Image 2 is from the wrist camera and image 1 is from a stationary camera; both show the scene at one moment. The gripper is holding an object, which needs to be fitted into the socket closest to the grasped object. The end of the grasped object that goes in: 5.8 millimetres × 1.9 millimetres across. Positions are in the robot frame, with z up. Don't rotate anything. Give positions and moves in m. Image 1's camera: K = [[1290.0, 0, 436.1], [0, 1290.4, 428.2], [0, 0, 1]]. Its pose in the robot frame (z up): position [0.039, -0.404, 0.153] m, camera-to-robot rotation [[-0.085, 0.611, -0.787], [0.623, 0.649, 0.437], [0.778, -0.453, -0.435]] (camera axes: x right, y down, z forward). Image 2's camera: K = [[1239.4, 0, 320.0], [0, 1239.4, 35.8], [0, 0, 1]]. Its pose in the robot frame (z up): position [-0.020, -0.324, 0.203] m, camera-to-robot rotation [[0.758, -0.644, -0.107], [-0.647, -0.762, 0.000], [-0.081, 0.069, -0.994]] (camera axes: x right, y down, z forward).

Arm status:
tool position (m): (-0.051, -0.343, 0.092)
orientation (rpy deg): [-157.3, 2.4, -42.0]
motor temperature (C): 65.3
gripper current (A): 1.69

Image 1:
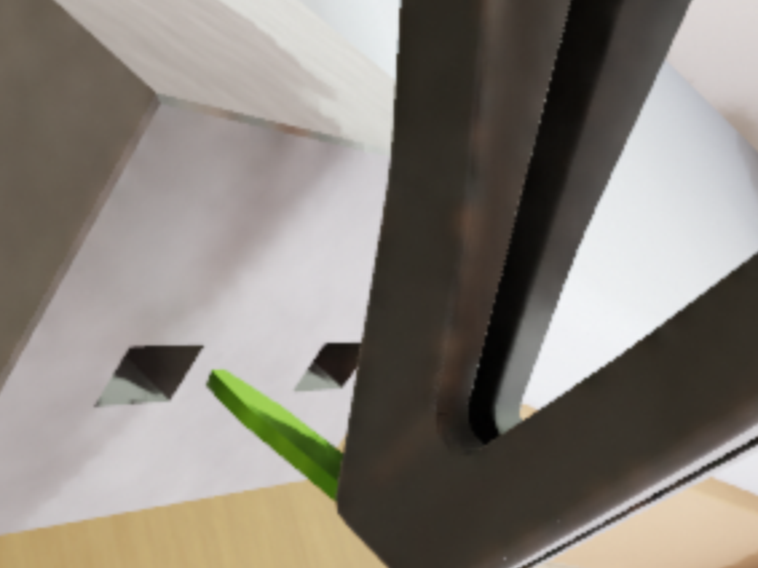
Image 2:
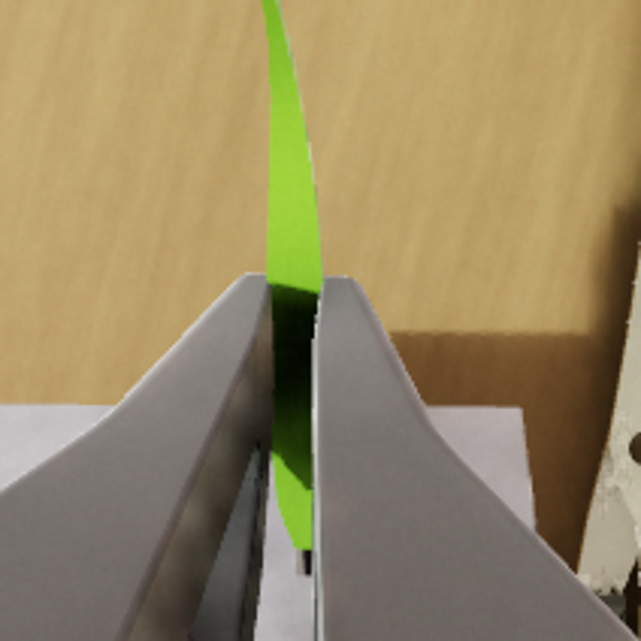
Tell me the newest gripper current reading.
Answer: 1.69 A
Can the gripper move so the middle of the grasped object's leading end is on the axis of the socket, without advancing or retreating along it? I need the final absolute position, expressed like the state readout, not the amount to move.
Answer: (-0.047, -0.345, 0.090)
